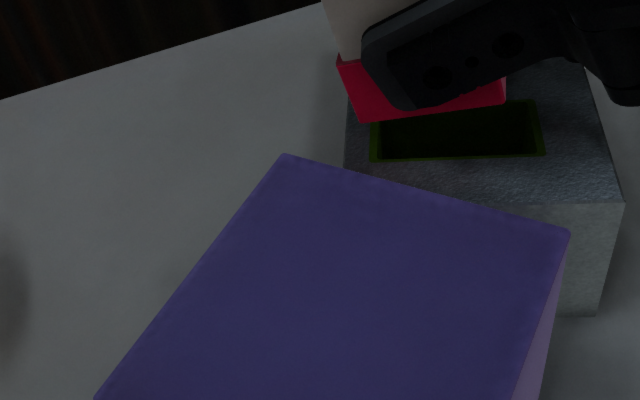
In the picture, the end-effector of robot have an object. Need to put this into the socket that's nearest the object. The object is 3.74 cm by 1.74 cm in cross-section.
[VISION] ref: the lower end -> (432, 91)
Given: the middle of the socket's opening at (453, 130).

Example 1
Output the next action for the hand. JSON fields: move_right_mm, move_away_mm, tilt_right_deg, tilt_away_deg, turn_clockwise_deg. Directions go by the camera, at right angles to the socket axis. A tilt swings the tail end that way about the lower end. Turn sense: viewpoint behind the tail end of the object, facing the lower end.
{"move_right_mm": 5.6, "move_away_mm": 1.0, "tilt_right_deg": 13, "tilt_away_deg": 2, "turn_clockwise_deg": -7}

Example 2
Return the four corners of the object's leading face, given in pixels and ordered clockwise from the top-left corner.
(368, 80), (506, 58), (505, 104), (358, 124)

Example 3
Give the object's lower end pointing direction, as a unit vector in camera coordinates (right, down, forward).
[0.34, 0.65, 0.68]

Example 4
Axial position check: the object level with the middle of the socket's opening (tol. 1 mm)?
no

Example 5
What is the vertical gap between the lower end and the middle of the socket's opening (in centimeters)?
1.4 cm

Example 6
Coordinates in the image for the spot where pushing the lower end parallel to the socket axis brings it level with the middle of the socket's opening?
(432, 132)

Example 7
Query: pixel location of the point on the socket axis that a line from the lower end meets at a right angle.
(454, 88)

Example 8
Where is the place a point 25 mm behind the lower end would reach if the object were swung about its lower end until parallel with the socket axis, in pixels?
(431, 5)

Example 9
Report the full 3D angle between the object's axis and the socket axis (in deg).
13°
